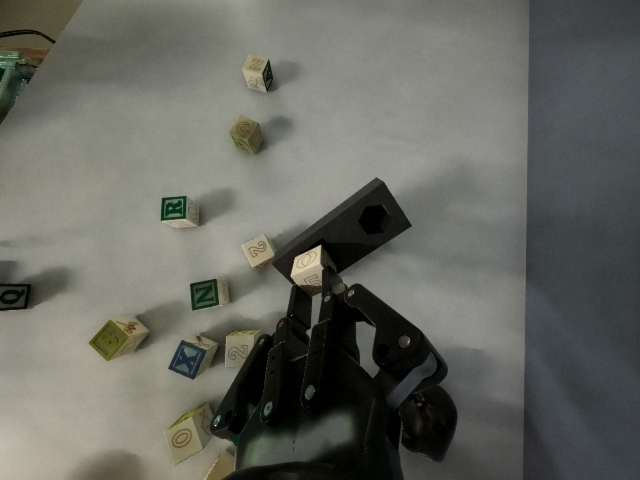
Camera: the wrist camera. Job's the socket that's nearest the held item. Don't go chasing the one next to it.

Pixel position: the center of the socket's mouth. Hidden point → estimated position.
(319, 258)

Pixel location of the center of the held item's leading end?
(315, 261)

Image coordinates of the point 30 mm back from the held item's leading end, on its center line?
(313, 281)

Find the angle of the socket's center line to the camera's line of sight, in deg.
29°

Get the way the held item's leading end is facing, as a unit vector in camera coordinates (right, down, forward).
[0.04, -0.49, 0.87]

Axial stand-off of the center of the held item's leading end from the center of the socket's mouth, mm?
3 mm

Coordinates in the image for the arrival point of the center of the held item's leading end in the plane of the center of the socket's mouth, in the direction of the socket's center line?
(315, 260)

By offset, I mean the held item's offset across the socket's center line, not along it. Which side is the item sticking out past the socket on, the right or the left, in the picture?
left

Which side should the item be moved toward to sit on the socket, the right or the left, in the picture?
right

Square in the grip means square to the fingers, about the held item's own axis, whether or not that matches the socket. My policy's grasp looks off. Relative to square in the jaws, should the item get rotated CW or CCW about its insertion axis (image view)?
CCW

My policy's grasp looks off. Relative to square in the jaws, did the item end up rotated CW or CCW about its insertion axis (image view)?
CW

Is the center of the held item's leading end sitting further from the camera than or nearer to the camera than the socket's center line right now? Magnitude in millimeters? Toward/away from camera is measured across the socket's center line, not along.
Further, 2 mm

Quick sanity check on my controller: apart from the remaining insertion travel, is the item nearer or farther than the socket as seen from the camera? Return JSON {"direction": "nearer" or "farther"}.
{"direction": "farther"}

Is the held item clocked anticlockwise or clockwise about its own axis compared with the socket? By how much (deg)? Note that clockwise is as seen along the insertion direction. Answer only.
Clockwise, 8°

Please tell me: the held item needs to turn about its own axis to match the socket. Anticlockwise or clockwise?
Anticlockwise
